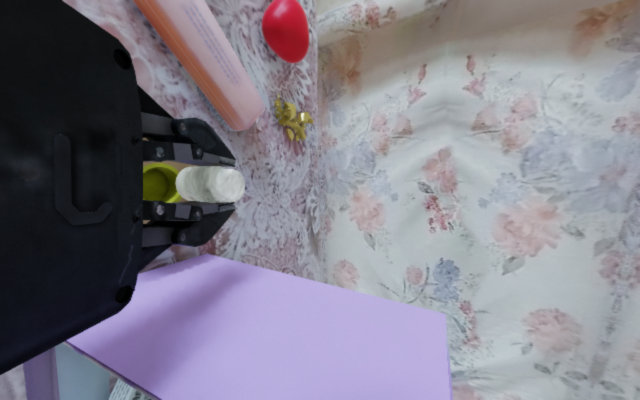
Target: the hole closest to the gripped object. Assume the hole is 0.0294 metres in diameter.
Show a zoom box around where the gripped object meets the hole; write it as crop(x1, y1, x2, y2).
crop(110, 80, 290, 260)
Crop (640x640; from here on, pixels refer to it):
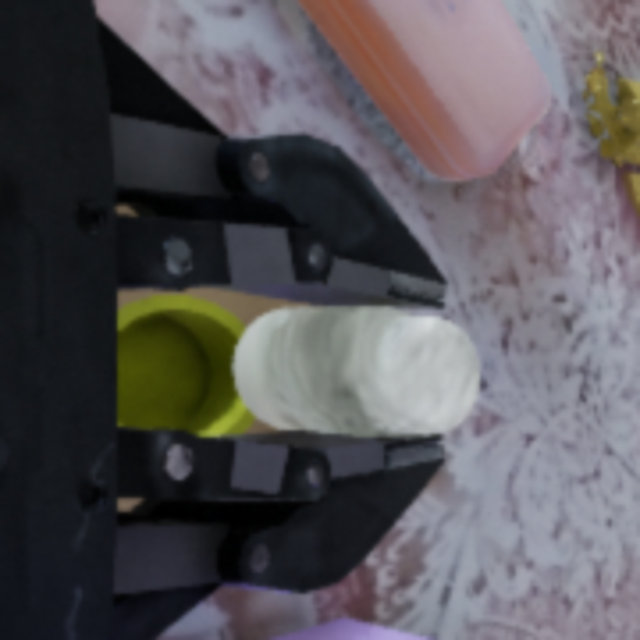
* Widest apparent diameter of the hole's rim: 153 px
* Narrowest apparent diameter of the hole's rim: 136 px
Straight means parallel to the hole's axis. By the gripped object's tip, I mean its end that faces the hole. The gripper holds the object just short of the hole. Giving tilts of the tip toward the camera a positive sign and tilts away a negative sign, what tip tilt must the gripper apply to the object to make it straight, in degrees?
-2°
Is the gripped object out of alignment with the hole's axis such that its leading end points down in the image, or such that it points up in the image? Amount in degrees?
Down, 1°
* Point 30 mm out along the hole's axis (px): (259, 385)
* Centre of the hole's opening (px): (182, 378)
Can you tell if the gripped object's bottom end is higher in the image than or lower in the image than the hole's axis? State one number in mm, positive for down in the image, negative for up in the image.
-3.7
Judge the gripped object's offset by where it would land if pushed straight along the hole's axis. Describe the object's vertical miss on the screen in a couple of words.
Too far up
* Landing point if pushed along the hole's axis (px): (228, 365)
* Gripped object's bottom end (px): (292, 369)
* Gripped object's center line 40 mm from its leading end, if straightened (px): (417, 377)
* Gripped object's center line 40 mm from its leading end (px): (424, 375)
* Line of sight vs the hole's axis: 25°
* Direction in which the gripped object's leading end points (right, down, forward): [-0.88, -0.06, 0.47]
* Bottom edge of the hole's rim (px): (177, 446)
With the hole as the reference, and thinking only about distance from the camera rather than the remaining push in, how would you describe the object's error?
Further from the camera than the target
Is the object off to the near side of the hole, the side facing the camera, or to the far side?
far
